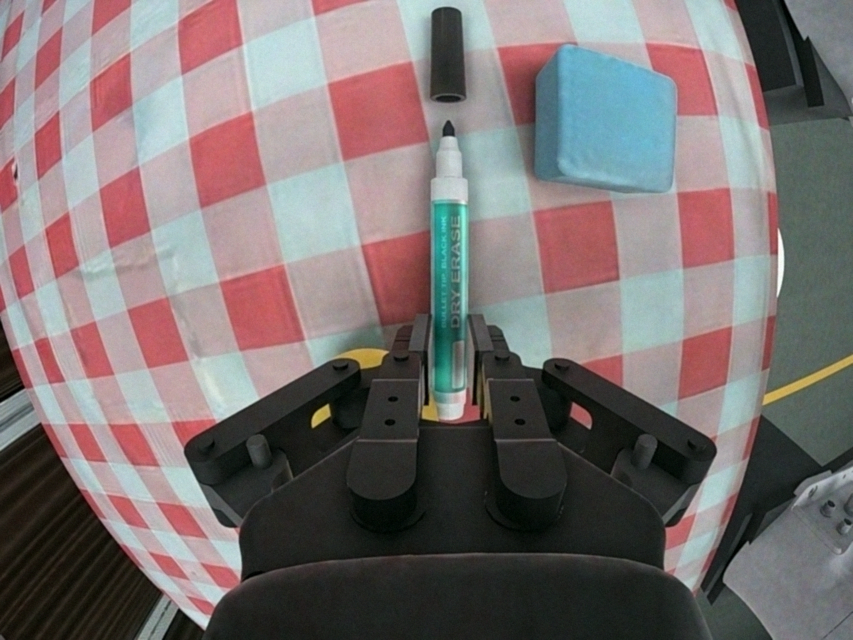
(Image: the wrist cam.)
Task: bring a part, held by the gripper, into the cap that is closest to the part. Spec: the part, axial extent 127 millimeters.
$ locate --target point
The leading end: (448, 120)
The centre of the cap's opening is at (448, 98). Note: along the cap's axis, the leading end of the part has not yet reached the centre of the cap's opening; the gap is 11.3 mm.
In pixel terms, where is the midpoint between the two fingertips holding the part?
(449, 342)

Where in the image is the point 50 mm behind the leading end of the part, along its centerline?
(449, 236)

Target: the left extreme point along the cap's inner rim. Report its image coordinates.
(435, 98)

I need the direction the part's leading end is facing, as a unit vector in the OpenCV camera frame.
[-0.01, -0.98, -0.18]

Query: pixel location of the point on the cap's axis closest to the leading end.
(448, 122)

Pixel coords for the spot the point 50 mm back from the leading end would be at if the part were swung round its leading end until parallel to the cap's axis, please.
(449, 236)

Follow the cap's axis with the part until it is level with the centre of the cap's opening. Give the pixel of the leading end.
(448, 95)

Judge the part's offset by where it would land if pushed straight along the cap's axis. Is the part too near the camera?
Yes

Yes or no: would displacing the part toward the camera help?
No

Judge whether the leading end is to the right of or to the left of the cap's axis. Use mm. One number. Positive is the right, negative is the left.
0.0

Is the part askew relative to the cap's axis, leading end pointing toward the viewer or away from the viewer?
Away

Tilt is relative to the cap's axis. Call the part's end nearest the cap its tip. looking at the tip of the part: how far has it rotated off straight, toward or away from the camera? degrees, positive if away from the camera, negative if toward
+7°
